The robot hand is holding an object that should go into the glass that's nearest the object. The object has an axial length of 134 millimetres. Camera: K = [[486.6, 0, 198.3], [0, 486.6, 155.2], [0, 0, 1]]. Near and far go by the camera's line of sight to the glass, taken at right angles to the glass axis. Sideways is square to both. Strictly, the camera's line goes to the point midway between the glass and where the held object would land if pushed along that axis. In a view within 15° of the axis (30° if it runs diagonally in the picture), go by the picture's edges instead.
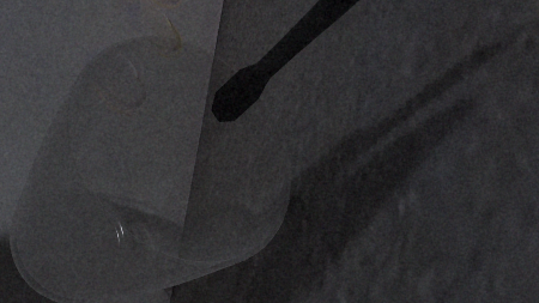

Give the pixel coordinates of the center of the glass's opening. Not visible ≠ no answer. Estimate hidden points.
(192, 141)

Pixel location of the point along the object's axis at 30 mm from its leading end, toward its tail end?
(298, 38)

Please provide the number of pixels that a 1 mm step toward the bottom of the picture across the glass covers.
3.7

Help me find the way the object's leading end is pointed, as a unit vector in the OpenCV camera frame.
[-0.56, 0.49, 0.67]

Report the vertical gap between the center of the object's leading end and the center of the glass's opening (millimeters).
13.0 mm

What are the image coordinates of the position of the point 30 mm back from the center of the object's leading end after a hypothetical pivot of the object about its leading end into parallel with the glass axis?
(292, 47)

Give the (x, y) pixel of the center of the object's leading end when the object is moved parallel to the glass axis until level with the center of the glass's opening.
(190, 137)

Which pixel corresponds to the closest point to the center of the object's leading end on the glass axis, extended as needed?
(217, 119)

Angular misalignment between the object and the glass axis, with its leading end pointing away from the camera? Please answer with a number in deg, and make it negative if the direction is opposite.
-8
